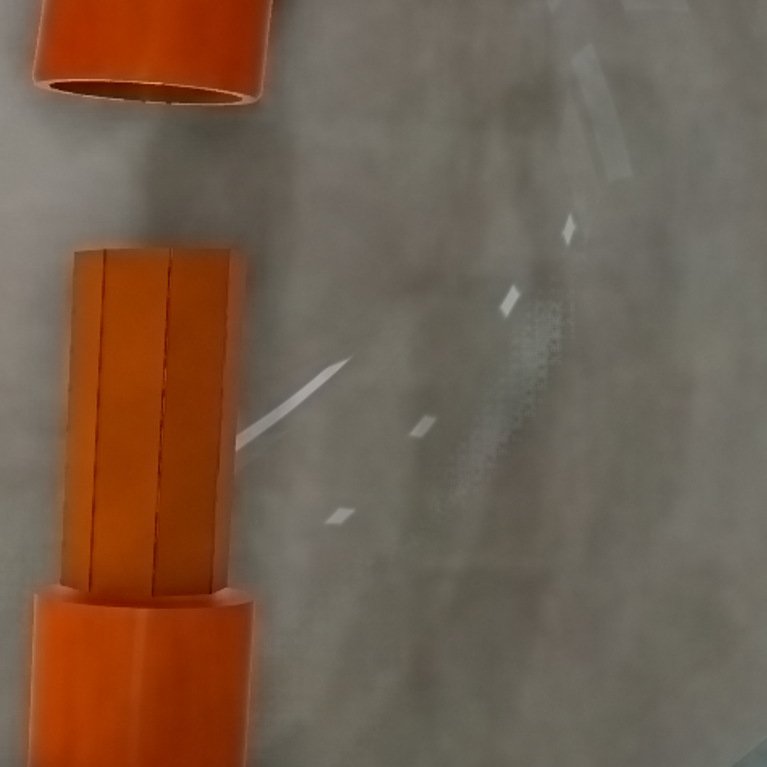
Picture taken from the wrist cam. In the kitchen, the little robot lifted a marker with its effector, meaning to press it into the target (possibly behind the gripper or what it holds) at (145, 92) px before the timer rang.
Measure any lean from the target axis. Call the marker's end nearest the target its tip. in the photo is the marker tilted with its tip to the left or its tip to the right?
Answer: left

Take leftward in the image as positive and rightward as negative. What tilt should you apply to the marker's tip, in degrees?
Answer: -5°

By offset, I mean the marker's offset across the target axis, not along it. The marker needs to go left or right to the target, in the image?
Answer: Left

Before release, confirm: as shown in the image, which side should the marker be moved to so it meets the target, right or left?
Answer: Left

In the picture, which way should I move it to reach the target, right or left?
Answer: left
